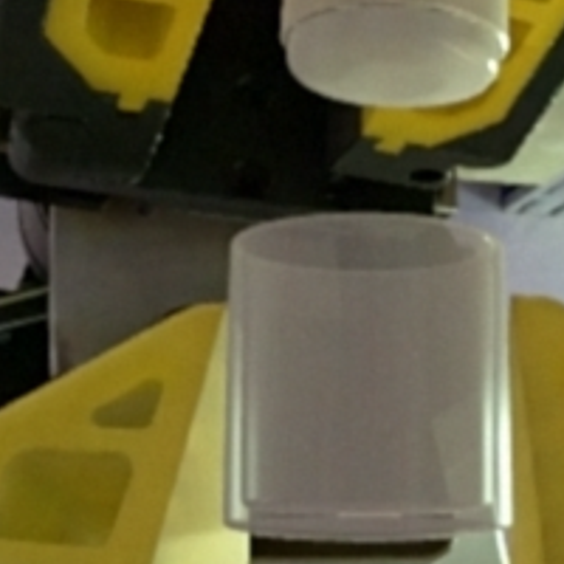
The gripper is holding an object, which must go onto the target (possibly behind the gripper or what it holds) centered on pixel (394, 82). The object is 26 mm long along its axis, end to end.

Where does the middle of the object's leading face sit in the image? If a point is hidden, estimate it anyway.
(367, 246)
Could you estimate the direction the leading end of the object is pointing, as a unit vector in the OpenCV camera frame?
[0.00, -0.95, 0.31]
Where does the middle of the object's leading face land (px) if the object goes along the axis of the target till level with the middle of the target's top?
(372, 82)
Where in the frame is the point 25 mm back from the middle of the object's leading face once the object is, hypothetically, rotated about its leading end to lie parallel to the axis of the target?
(359, 514)
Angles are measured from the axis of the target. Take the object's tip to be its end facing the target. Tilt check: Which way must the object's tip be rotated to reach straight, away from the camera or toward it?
The tip must be rotated 2° toward the camera.
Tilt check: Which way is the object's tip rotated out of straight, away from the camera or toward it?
The tip is rotated 2° away from the camera.
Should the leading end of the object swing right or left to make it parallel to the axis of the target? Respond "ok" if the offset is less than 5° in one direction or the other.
ok
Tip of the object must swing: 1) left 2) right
2
